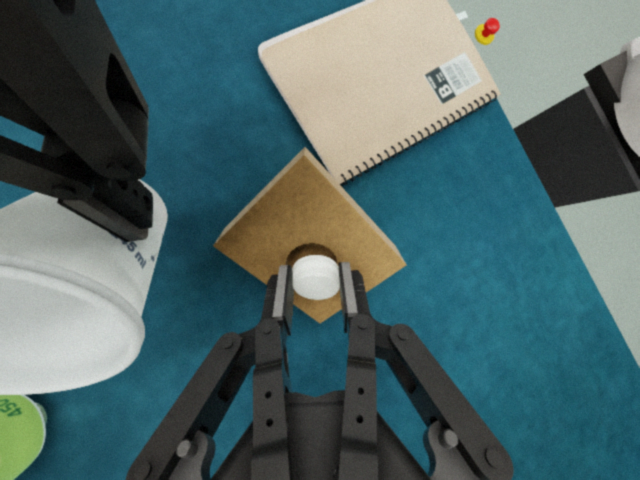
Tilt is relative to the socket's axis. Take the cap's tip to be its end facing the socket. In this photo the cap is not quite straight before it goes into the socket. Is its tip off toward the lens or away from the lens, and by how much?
Toward the lens, 15.1°

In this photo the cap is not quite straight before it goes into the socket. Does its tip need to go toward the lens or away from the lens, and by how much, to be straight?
Away from the lens, 15.1°

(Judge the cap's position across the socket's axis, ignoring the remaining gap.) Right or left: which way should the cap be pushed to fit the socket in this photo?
It should be pushed to the left.
